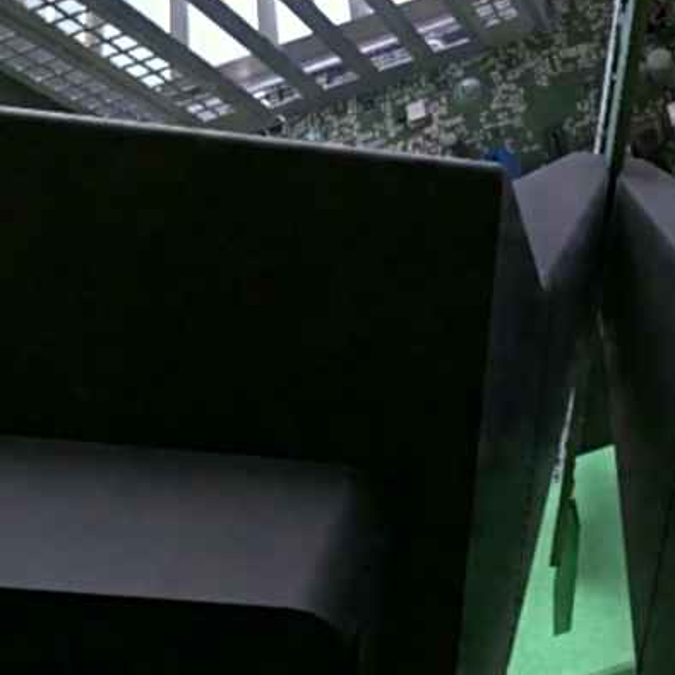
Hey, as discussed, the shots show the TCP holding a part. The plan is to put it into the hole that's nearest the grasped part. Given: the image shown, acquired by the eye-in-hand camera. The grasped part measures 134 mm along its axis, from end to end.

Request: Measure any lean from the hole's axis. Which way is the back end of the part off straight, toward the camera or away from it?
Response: Toward the camera, by 27°.
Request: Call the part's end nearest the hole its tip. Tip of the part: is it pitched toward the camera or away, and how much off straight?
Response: Away, 27°
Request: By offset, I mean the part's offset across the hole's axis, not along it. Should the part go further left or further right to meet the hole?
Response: left
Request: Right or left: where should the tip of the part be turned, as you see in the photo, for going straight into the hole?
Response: right
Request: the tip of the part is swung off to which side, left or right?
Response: left
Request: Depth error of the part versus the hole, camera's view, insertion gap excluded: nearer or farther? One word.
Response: farther
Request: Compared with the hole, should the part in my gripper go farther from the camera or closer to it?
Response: It should go closer to the camera.
